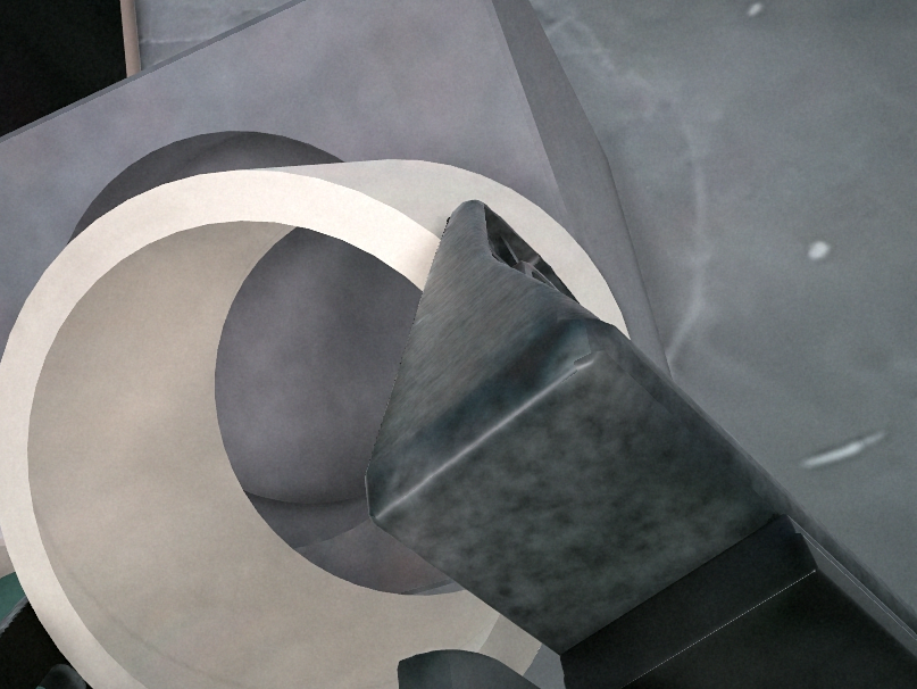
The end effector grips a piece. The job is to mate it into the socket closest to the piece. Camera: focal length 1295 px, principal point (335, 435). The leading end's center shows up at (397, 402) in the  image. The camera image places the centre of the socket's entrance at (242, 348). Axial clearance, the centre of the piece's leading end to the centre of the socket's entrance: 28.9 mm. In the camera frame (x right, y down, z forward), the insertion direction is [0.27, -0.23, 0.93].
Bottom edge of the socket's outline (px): (246, 550)

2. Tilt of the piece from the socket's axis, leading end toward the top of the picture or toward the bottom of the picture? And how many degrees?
Down, 1 degree

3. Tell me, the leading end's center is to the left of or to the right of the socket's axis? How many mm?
Right, 37.7 mm

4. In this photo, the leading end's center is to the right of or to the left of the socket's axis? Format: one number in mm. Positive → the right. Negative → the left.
37.7
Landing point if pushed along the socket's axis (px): (431, 370)
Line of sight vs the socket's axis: 22 degrees

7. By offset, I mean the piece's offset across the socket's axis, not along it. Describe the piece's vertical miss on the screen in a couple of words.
Too far down
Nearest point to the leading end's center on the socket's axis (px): (187, 377)
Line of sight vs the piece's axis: 21 degrees
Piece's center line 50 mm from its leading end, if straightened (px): (313, 482)
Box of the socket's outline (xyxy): [51, 131, 452, 550]
